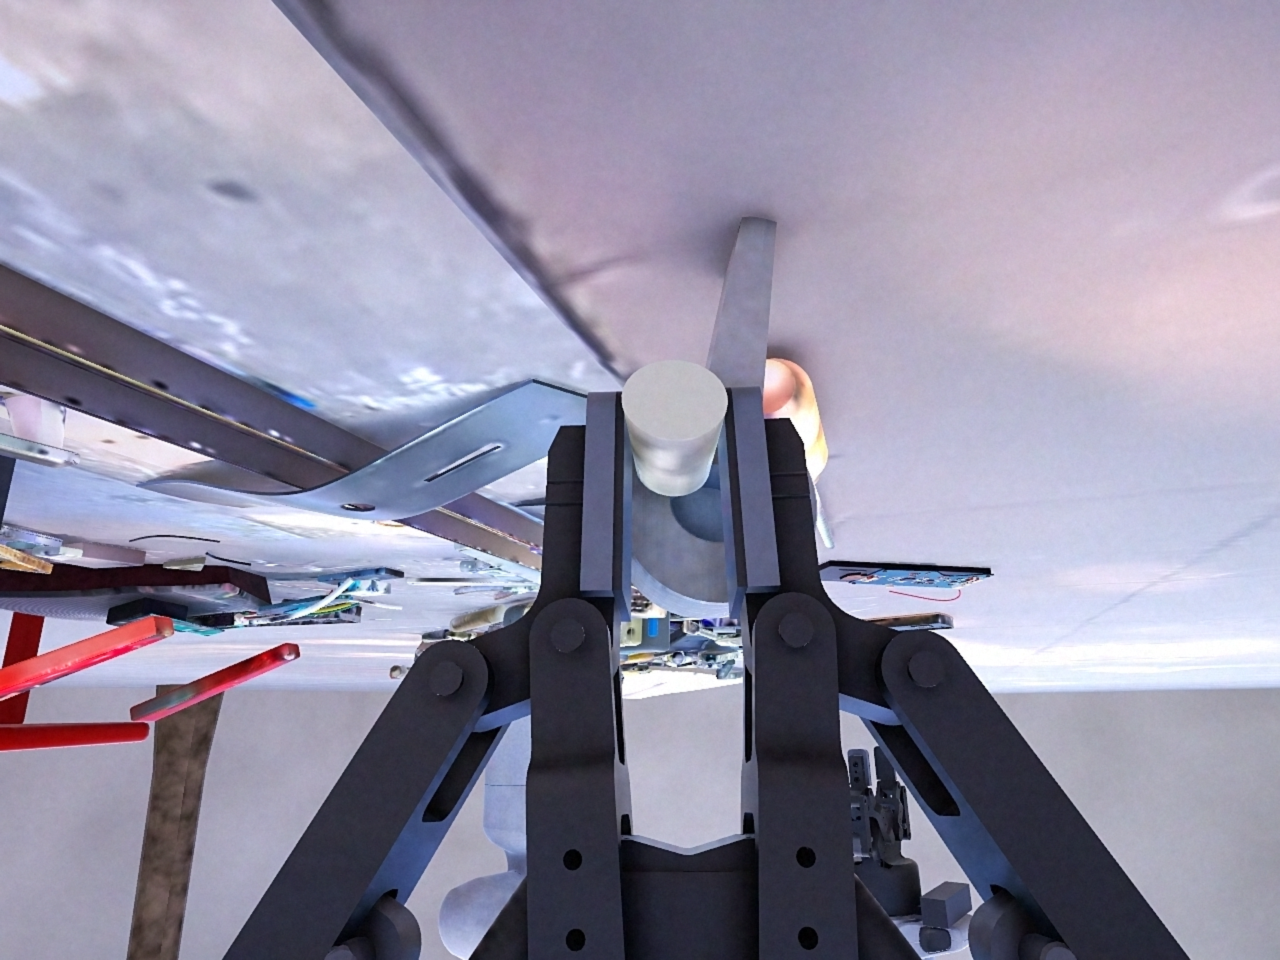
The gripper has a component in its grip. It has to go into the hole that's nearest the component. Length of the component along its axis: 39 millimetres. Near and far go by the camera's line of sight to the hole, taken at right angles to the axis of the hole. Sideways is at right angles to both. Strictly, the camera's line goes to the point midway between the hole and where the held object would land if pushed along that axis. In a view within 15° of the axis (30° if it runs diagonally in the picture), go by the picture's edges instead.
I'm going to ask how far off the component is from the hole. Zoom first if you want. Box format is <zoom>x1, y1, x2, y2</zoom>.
<zoom>520, 380, 830, 690</zoom>
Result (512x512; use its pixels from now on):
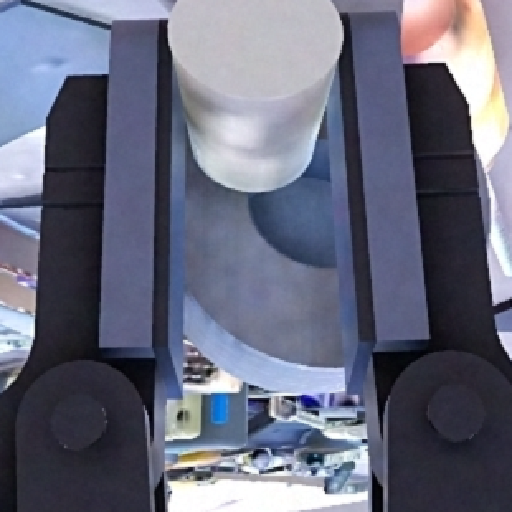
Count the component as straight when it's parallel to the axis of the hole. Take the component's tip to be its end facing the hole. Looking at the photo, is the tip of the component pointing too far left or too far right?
It's pointing too far right.
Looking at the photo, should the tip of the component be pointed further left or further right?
It should be pointed further left.
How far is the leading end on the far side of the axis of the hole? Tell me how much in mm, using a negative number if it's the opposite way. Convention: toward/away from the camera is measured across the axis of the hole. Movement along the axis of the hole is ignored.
2.4
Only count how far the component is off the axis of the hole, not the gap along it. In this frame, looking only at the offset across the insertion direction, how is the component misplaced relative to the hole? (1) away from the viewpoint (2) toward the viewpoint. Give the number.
1
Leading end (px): [252, 145]
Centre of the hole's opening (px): [326, 202]
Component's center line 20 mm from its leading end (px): [254, 94]
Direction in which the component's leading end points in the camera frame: [0.03, 0.28, 0.96]
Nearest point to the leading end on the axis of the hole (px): [329, 197]
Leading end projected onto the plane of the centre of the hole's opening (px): [250, 151]
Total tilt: 4.4 deg
